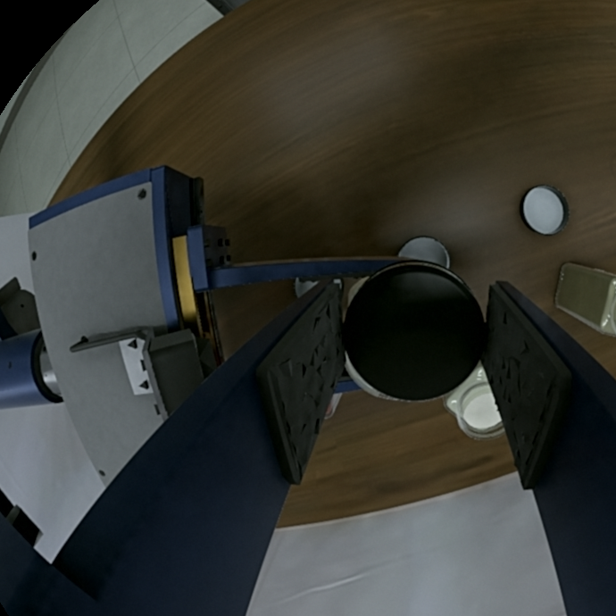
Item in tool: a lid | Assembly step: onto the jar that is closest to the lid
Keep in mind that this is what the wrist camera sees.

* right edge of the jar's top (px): (449, 359)

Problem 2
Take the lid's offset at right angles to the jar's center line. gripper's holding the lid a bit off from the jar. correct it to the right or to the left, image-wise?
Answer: to the left

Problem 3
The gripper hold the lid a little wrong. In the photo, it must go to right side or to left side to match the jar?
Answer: Left side
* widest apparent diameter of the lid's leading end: 132 px
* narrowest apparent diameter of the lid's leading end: 127 px
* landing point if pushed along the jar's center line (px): (414, 324)
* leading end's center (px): (414, 326)
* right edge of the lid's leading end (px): (479, 334)
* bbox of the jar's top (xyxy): [342, 299, 449, 400]
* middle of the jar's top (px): (395, 353)
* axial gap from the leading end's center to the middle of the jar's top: 2.9 mm

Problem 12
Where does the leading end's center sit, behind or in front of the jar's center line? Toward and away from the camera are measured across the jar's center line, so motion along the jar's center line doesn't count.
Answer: in front

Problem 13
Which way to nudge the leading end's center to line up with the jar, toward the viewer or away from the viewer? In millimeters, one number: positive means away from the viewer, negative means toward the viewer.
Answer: 10.6

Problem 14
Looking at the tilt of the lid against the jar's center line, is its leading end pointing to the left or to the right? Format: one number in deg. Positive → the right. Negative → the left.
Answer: 0
